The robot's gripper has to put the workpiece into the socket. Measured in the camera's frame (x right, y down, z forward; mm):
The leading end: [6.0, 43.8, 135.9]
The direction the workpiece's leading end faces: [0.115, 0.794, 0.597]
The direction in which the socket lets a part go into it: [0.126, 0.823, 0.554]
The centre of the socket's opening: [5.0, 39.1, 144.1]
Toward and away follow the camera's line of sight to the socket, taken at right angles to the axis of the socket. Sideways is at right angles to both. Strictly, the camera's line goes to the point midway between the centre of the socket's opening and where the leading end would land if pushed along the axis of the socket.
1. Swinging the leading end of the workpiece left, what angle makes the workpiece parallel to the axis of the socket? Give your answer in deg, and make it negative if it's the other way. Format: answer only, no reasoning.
0

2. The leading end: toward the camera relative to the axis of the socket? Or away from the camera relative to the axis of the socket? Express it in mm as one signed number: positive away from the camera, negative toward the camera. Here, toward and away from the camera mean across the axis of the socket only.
-9.6

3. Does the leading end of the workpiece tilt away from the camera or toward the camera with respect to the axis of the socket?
Away
